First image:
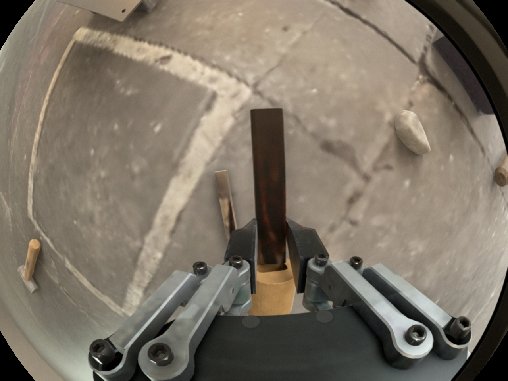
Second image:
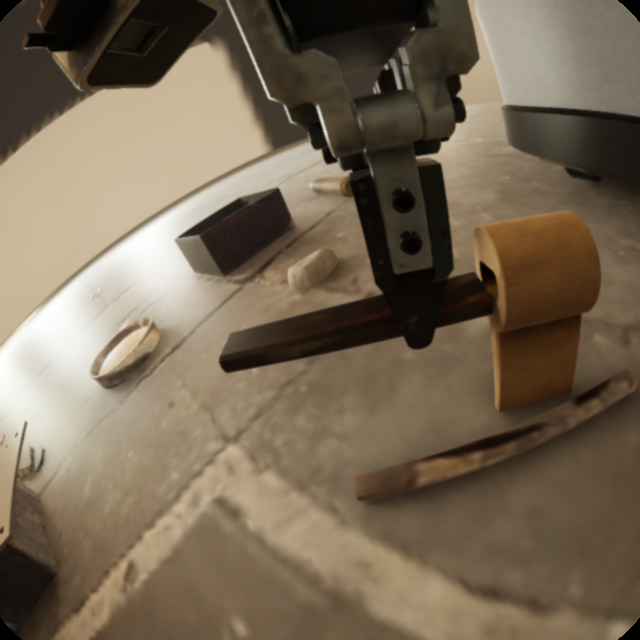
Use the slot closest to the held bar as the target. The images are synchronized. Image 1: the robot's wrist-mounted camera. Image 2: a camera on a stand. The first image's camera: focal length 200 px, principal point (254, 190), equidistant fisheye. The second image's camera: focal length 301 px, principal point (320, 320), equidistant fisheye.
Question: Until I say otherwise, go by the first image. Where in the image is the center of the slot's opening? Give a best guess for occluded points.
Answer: (271, 267)
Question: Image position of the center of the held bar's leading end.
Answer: (272, 261)
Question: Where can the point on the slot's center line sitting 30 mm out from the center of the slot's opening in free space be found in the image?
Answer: (275, 227)
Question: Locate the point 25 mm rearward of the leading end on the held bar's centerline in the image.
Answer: (271, 228)
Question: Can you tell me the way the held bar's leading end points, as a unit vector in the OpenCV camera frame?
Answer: [0.05, 0.98, 0.20]
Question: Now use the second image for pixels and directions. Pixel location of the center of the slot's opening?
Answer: (488, 279)
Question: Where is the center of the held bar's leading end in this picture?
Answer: (482, 291)
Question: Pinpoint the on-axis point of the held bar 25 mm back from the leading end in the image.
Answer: (416, 308)
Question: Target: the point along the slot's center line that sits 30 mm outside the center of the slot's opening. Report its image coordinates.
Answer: (405, 296)
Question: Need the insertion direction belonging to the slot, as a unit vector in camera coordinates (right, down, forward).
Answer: [0.92, -0.19, -0.33]
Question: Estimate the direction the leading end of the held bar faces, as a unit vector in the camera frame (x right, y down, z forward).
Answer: [0.94, -0.23, -0.26]
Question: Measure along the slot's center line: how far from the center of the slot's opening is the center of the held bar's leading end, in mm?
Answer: 2.3 mm
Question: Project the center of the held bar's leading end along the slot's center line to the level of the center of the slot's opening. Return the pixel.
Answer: (488, 290)
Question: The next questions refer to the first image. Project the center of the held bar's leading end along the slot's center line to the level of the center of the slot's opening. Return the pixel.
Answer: (271, 264)
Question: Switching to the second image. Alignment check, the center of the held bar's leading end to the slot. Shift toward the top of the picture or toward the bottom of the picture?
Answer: Up
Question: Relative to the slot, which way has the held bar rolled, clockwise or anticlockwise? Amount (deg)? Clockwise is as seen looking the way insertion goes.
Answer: 15.4° clockwise
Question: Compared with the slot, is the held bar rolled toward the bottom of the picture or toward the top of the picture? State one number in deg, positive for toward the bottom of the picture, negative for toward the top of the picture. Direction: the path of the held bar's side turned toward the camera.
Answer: 15.4
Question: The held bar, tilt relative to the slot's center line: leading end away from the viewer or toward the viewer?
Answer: Away
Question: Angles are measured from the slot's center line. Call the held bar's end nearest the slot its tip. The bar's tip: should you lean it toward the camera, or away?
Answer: toward
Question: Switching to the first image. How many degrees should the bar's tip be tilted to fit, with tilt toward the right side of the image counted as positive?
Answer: -4.7°
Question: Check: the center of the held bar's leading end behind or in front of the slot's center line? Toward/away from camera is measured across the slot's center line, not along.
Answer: Behind
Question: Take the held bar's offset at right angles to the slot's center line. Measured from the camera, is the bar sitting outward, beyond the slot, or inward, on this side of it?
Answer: Outward
